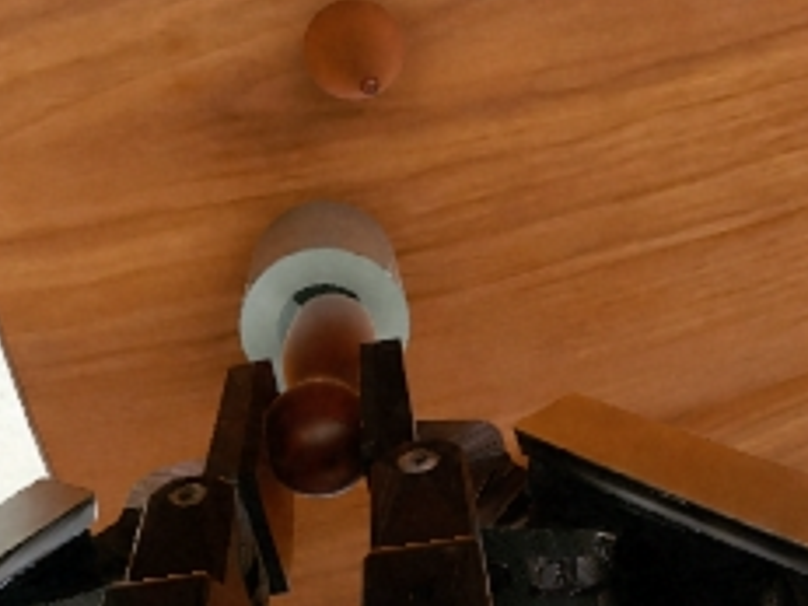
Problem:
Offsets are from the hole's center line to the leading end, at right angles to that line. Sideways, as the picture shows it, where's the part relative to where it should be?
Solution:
Too far right
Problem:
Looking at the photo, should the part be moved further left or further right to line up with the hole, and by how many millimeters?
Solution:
Further left, 1.7 mm
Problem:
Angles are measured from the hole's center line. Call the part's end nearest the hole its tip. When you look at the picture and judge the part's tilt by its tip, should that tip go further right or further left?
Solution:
The tip should go further left.
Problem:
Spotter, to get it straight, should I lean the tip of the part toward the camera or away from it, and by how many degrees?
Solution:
Toward the camera, 6.4°
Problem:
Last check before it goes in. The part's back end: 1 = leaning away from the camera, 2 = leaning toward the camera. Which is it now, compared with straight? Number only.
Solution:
2
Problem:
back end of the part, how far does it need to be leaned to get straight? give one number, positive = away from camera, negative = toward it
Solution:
+6.4°
